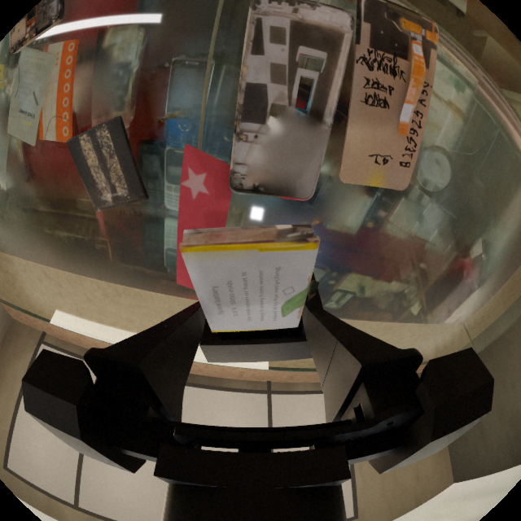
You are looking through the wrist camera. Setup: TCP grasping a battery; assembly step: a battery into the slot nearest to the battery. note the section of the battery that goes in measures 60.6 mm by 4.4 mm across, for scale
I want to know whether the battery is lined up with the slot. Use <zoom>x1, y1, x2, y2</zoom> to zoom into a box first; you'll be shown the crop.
<zoom>130, 170, 380, 420</zoom>
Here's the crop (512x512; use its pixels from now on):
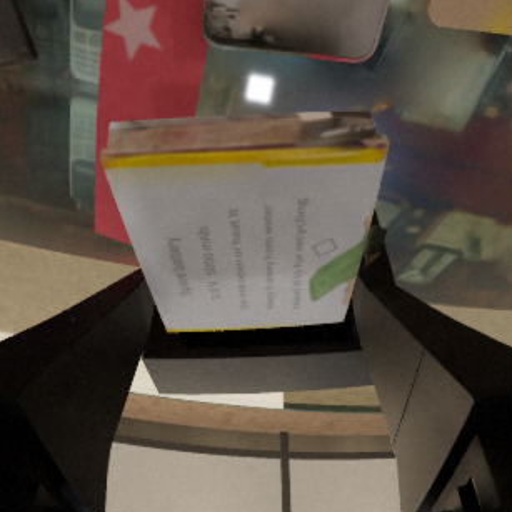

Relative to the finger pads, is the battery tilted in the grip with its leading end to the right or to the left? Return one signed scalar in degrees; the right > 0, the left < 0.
0

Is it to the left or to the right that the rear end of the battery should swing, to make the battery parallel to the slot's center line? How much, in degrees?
0°

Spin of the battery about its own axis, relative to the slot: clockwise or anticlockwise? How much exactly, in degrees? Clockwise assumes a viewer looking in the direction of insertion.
1° anticlockwise

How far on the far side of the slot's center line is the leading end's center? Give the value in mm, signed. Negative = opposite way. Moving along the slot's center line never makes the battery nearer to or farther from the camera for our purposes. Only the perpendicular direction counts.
-3

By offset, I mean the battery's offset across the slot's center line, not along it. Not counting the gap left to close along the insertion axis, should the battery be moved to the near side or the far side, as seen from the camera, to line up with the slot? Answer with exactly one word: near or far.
far

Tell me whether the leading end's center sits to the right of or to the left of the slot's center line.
left

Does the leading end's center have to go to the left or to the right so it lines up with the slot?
right

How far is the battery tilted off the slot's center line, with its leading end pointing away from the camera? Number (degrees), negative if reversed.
+5

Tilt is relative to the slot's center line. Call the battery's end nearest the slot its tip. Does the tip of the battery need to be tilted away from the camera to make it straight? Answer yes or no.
no

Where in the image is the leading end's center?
(255, 324)

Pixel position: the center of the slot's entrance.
(268, 334)

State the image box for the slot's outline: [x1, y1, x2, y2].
[179, 319, 357, 347]

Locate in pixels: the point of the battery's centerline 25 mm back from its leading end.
(252, 288)

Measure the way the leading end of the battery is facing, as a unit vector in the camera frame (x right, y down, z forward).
[0.01, 0.68, 0.74]

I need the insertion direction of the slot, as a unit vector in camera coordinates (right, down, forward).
[0.00, 0.73, 0.68]

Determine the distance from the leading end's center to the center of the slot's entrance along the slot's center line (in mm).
13

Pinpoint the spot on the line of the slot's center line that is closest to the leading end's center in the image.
(268, 315)

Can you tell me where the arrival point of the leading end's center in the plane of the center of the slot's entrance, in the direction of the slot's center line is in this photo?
(256, 343)

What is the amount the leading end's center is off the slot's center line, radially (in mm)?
6
